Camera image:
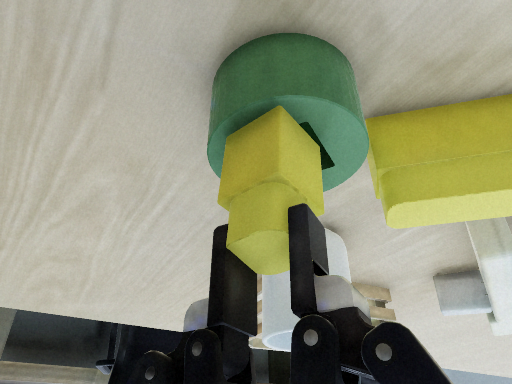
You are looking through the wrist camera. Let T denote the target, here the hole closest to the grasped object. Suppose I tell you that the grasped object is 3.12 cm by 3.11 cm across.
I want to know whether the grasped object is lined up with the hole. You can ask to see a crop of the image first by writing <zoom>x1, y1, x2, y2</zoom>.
<zoom>80, 0, 370, 290</zoom>
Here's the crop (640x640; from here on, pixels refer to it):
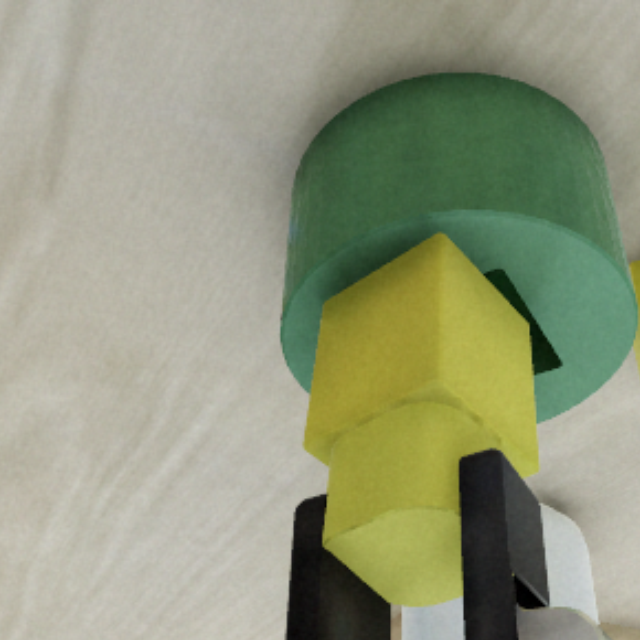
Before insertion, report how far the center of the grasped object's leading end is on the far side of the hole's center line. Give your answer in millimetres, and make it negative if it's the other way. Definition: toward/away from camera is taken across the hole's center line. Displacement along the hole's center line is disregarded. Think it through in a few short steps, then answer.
Leading end at (426, 314), hole at (457, 346)
Gap along the axis ≈ 2.0 mm
Pushed straight in, it lands at (426, 307)
Its miss has a component of 41.6 px nearer to the camera
Scale that way ≈ 3.0 px/mm
Offset = 41.6 / 3.0 = 13.9 mm
=> -13.9
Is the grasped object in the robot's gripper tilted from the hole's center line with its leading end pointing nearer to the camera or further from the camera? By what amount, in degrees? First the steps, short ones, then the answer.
If it were straight, the grasped object would be seen about 49° from end-on
It's seen about 43° from end-on
Its rear end leans 49 - 43 = 6° nearer to the camera, so its leading end points further from the camera
=> Further, 6°
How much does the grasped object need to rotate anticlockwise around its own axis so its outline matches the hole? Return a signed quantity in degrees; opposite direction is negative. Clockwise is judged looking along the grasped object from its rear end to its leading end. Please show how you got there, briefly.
Across its leading end, its midline runs from (370, 345) to (488, 279)
Matched to the hole, that would run from (362, 337) to (496, 289)
So it's rolled about 11° anticlockwise
=> -11
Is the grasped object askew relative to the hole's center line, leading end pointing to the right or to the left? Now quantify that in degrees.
Right, 3°
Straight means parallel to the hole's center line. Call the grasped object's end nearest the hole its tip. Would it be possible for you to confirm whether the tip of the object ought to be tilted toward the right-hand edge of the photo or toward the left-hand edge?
It ought to be tilted toward the left-hand edge.
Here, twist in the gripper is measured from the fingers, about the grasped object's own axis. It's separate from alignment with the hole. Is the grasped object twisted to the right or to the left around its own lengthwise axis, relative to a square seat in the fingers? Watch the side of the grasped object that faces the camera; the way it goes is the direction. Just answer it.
Left
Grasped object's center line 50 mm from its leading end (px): (419, 517)
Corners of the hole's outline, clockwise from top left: (343, 326), (502, 266), (564, 366), (421, 411)
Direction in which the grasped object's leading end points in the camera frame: [0.05, -0.77, 0.63]
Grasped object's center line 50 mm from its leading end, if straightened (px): (435, 531)
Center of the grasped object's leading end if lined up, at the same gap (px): (457, 354)
